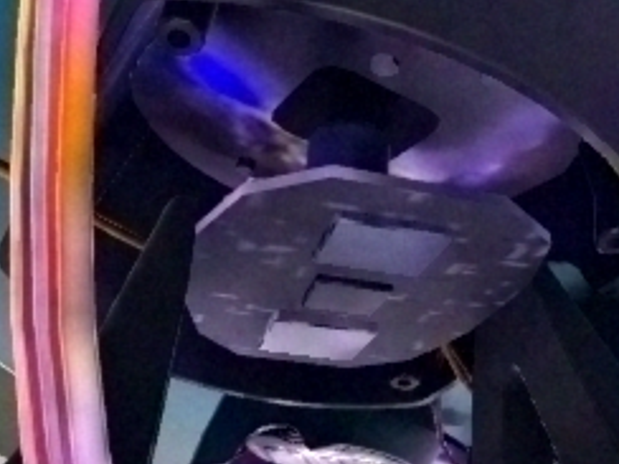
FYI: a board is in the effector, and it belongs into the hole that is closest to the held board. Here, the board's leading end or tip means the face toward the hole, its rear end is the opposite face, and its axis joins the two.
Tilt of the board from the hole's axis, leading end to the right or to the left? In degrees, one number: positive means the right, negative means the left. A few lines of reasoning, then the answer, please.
Leading end at [348, 137]
20 mm back along its center line: [342, 263]
If it were straight, that would be at [324, 261]
The difference has a component of 18.4 px to the right
At about 7.41 px/mm, that's 18.4 / 7.41 = 2.5 mm
Its rear end leans asin(2.5 / 20) = 7° that way, so its leading end points to the left
Answer: -7
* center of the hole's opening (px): [353, 120]
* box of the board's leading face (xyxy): [308, 115, 388, 158]
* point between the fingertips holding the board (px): [349, 249]
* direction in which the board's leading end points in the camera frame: [0.06, -0.87, 0.49]
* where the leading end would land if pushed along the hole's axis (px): [352, 119]
